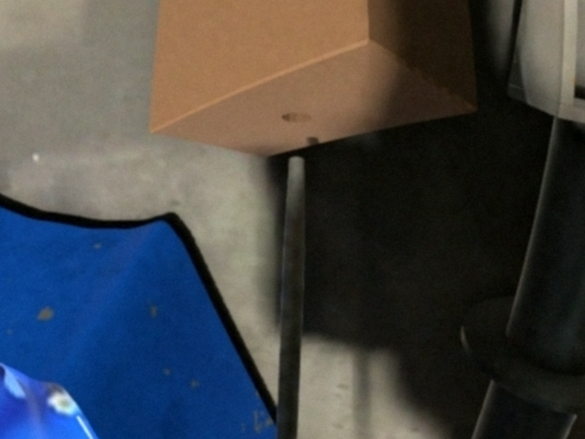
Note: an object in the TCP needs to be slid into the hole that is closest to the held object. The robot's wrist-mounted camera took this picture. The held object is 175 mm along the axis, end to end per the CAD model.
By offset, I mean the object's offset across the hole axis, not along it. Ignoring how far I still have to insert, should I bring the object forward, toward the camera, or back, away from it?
I should bring it forward.
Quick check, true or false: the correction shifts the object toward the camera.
True
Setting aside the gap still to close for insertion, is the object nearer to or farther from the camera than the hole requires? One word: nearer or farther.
farther
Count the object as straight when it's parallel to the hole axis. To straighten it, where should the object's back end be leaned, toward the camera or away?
It should be leaned away from the camera.
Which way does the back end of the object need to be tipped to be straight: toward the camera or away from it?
The back end needs to be tipped away from the camera.
